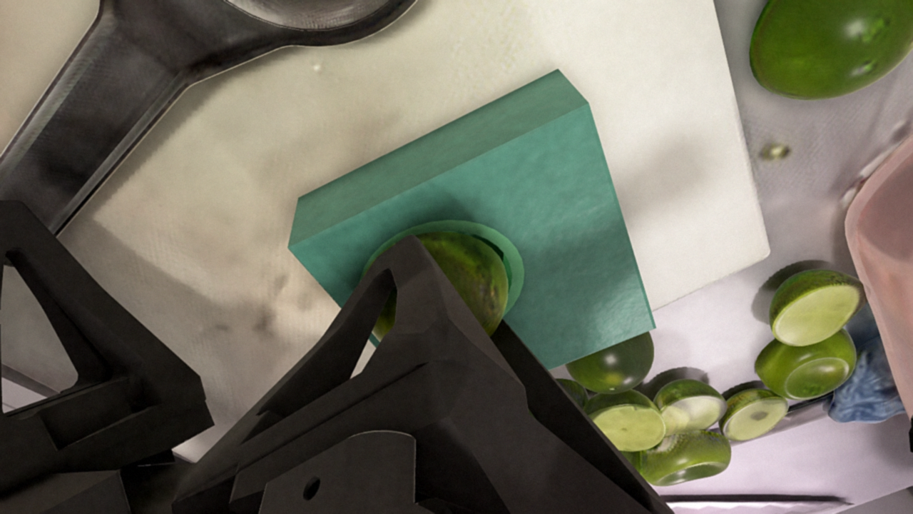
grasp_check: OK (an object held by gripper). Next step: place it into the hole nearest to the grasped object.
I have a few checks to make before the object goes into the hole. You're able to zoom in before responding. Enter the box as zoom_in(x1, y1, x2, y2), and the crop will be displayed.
zoom_in(330, 110, 610, 390)
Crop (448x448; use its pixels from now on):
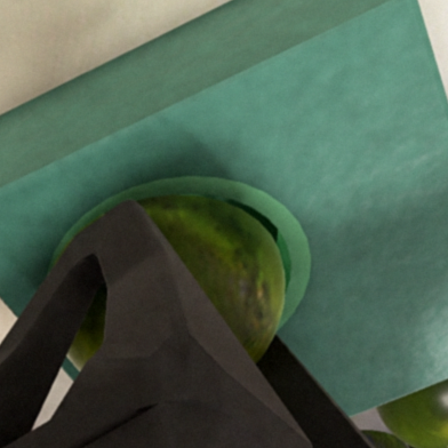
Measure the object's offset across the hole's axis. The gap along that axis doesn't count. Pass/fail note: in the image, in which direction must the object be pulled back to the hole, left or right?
Right
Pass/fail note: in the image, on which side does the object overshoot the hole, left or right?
Left
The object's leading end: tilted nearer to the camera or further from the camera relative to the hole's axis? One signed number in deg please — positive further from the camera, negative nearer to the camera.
1
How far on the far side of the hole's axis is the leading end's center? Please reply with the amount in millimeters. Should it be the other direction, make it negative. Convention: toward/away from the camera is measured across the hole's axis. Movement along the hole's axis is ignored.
-6
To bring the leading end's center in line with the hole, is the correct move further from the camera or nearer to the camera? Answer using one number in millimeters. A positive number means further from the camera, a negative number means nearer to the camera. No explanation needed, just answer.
6
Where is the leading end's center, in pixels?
(166, 288)
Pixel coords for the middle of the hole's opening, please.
(180, 284)
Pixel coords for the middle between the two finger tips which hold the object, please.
(178, 284)
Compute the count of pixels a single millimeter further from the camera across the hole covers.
3.6
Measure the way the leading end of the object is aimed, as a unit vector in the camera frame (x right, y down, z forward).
[-0.13, -0.59, 0.79]
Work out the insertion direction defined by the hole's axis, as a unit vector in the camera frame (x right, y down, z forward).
[-0.13, -0.61, 0.78]
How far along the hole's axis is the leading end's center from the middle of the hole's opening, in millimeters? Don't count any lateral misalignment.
7 mm
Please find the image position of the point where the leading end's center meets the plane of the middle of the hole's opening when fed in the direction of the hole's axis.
(163, 264)
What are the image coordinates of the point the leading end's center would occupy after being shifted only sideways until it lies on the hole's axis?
(184, 308)
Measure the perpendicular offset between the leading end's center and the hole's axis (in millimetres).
7
